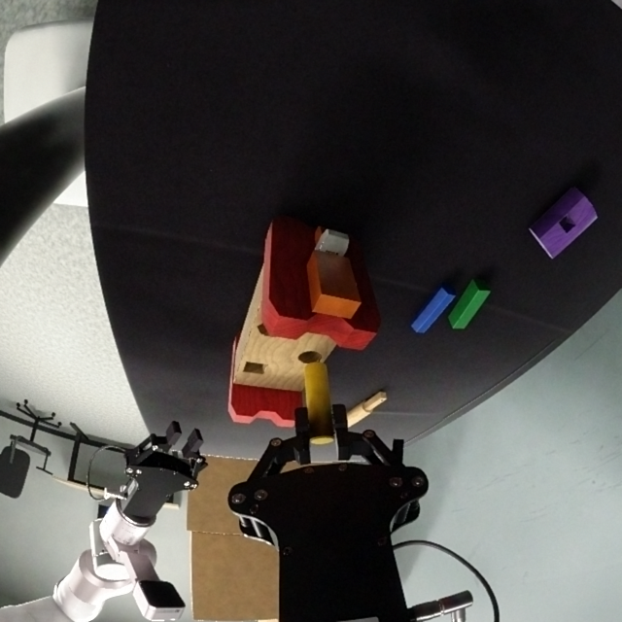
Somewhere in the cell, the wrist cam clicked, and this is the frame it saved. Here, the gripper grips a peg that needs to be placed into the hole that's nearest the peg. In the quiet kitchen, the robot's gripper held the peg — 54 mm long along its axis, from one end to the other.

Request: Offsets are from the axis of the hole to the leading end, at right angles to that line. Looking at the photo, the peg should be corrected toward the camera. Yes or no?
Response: Yes
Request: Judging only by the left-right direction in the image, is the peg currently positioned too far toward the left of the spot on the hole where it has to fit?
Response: No
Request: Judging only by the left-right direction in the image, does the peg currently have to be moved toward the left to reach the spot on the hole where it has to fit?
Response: Yes
